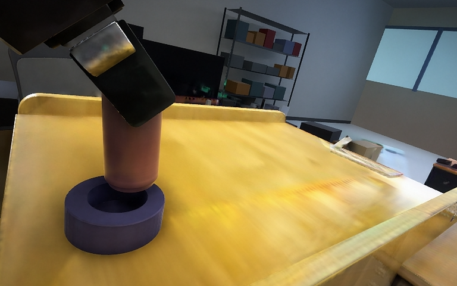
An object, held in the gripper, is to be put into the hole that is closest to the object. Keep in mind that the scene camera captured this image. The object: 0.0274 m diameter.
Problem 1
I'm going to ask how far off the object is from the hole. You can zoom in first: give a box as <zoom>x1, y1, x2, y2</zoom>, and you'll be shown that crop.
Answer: <zoom>50, 110, 210, 270</zoom>
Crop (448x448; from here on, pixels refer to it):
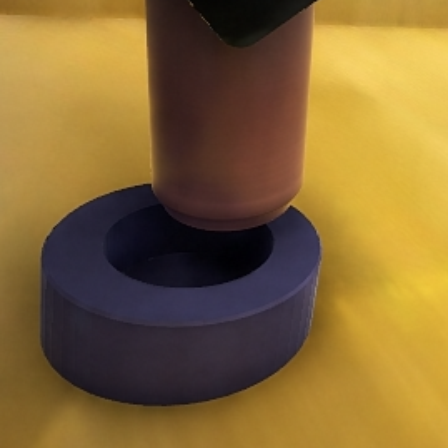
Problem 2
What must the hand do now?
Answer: Swing the object's top 4° right and 4° farther from the camera, pivoting on its leading end. Shift the object 5.8 mm left and 9.6 mm closer to the camera. Then push it straight in.
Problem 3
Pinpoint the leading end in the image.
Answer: (229, 195)
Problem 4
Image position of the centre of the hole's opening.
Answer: (192, 240)
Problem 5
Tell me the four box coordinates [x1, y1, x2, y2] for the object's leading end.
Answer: [159, 162, 295, 233]
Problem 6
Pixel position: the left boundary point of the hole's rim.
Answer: (103, 238)
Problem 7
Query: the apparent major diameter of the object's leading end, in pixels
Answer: 136
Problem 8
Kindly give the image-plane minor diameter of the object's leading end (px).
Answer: 70
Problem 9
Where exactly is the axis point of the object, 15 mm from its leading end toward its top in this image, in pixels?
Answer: (231, 127)
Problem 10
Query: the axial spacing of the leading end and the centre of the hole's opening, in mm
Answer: 4.2
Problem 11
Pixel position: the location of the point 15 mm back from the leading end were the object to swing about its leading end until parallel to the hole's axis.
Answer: (237, 124)
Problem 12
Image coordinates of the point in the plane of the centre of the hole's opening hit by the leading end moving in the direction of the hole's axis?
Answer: (227, 213)
